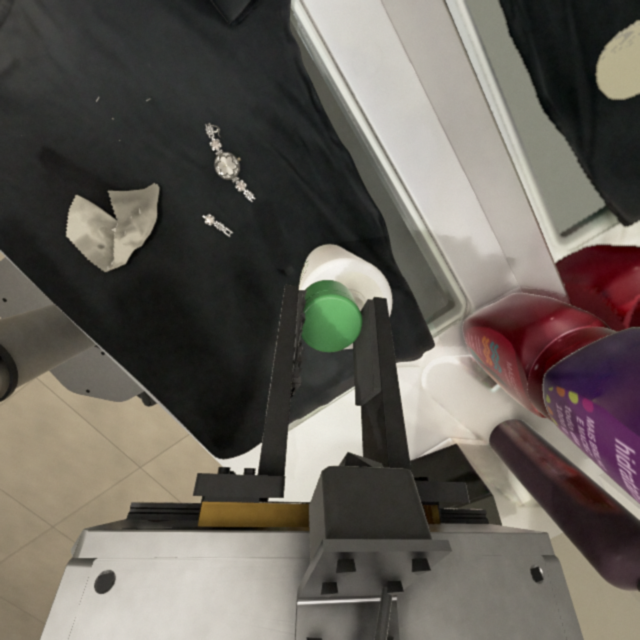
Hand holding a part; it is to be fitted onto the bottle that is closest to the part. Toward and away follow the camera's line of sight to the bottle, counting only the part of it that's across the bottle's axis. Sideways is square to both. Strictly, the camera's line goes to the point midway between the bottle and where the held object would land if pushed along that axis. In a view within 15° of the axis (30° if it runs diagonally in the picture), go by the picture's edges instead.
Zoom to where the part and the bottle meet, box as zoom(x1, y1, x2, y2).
zoom(240, 230, 400, 390)
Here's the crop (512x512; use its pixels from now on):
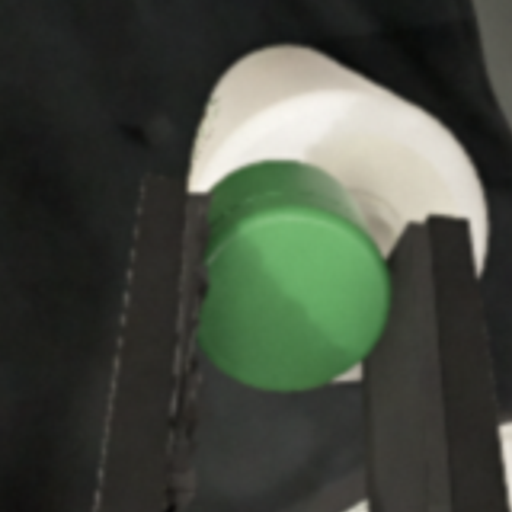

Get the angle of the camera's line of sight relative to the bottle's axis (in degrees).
17.6

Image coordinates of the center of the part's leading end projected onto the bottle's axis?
[364, 289]

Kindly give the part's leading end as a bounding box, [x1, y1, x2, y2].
[186, 157, 364, 323]

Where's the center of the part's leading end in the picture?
[275, 244]

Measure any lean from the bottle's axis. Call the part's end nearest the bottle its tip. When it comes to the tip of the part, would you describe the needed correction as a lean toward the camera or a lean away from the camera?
Away

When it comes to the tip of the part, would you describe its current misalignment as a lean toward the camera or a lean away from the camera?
Toward

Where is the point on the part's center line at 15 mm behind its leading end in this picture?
[284, 278]

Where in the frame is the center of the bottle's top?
[351, 264]

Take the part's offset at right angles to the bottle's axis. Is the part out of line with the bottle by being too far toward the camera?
Yes

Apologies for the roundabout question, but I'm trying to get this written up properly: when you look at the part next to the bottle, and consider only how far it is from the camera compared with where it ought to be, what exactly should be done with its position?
Move it farther from the camera

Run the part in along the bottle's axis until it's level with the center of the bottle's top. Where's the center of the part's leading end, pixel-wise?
[269, 223]

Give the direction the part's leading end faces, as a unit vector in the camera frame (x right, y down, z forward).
[-0.07, -0.42, 0.90]

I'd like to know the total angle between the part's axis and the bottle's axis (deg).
8.3
